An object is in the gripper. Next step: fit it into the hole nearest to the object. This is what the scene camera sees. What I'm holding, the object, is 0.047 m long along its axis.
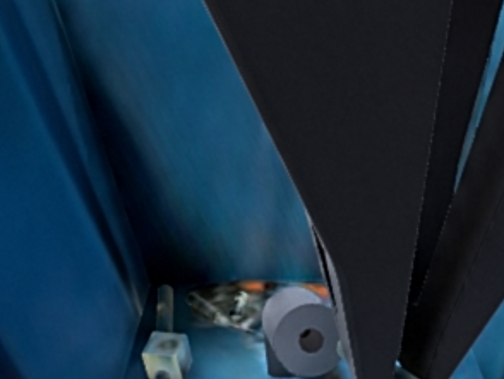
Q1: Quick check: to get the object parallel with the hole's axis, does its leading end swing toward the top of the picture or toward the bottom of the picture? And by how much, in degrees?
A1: Hard to tell from this view: somewhere between 19° up and 46° down. I'd look again from closer, or from another side.
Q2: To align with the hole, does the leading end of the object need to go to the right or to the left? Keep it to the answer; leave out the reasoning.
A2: left
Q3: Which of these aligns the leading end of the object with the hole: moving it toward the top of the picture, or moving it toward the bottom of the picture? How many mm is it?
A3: down, 3 mm
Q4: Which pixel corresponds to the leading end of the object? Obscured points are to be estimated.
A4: (348,347)
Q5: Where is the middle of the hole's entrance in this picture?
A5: (311,340)
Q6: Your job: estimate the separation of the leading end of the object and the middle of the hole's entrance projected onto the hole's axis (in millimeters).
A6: 19 mm
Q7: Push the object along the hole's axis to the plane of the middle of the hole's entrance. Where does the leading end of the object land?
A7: (329,329)
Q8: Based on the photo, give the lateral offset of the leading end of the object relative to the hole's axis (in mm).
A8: 5 mm
